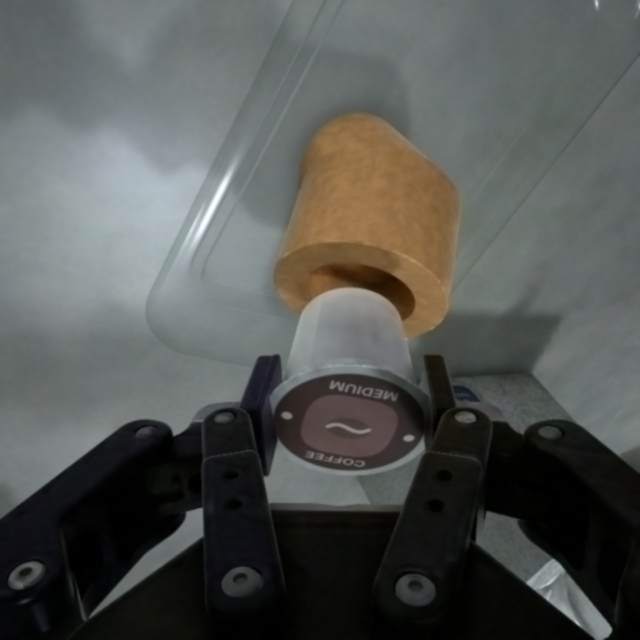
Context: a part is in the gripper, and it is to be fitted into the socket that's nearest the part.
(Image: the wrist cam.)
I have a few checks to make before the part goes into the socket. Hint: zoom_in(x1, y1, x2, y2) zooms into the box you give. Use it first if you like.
zoom_in(230, 180, 570, 520)
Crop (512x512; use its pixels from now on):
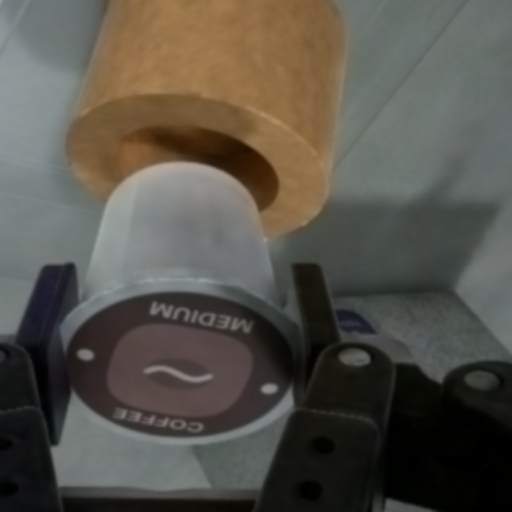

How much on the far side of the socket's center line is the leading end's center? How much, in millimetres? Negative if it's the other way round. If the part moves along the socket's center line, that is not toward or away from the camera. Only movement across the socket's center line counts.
-0.2

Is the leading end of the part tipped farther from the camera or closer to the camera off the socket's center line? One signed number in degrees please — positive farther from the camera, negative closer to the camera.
20

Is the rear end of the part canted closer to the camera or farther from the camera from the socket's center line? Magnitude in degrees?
Closer, 20 degrees

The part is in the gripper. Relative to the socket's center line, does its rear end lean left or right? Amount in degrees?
Right, 8 degrees

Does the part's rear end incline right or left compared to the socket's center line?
Right

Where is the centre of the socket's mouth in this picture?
(193, 176)

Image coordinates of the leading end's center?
(181, 222)

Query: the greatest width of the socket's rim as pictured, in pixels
171 px

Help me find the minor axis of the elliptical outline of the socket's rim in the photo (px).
91 px

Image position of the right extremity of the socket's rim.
(277, 195)

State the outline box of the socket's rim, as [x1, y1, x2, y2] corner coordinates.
[110, 124, 279, 220]

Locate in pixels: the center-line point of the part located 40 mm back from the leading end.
(178, 356)

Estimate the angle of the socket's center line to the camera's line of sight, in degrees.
58 degrees

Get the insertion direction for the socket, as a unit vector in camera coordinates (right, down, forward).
[0.22, -0.85, 0.48]

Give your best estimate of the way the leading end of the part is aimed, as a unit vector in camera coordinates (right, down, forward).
[0.05, -0.65, 0.75]

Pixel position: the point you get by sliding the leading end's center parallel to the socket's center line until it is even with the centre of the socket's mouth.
(191, 175)
